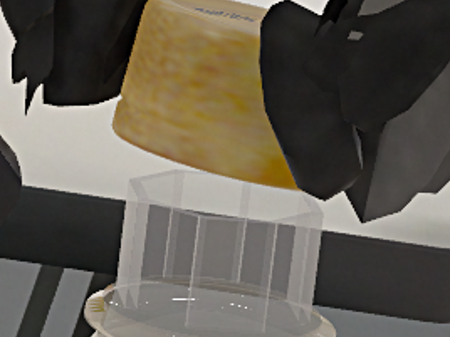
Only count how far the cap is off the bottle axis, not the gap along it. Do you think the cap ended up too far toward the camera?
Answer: No
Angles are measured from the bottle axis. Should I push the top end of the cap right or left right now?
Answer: Left
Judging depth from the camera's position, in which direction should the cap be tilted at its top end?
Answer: Toward the camera's position
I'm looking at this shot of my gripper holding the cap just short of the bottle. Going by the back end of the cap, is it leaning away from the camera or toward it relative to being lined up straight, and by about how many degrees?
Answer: Away from the camera, 6°
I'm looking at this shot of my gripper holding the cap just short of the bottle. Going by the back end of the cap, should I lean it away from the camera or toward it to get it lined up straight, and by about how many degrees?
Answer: Toward the camera, 6°
